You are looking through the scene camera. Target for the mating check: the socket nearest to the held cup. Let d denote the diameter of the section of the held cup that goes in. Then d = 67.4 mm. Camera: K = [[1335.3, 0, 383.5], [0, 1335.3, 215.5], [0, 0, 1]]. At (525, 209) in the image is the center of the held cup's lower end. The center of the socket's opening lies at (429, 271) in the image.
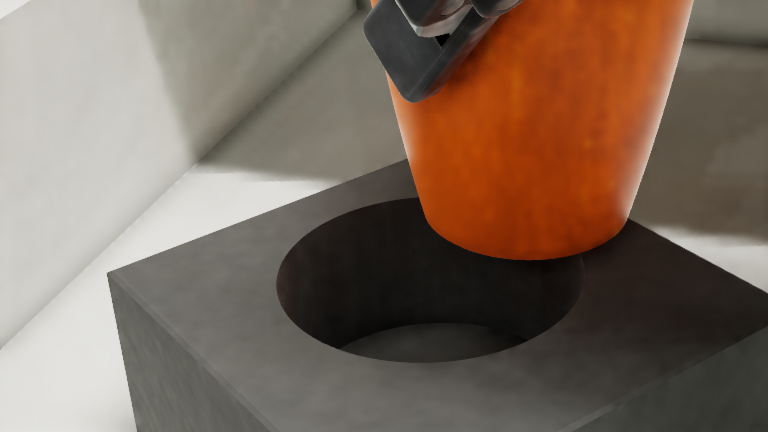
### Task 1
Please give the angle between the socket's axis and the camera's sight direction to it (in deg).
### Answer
58 degrees
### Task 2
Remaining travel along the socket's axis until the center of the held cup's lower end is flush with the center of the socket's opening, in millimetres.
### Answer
2.5 mm
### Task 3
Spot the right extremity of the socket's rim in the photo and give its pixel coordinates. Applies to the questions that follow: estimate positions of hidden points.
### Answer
(584, 267)
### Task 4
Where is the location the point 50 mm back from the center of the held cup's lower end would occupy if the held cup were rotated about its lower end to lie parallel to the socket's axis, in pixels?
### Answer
(523, 21)
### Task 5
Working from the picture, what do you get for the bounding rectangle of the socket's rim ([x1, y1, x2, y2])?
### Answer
[276, 196, 584, 362]
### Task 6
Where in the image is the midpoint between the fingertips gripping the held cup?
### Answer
(510, 38)
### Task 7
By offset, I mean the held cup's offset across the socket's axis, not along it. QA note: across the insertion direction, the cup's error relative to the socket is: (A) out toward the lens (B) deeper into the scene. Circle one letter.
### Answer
B
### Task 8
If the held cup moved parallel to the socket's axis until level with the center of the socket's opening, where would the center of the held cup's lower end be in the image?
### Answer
(525, 218)
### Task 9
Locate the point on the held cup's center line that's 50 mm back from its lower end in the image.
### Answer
(529, 20)
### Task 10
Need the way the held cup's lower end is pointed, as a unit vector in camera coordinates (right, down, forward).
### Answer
[0.03, 0.87, 0.49]
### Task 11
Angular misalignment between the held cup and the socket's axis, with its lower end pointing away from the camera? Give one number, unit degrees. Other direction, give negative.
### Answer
0
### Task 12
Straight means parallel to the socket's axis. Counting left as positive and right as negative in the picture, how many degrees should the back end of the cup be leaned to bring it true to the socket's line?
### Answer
2°
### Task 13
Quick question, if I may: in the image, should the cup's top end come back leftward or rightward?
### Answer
It should come back 2° leftward.
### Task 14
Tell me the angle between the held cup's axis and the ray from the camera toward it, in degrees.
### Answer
61 degrees
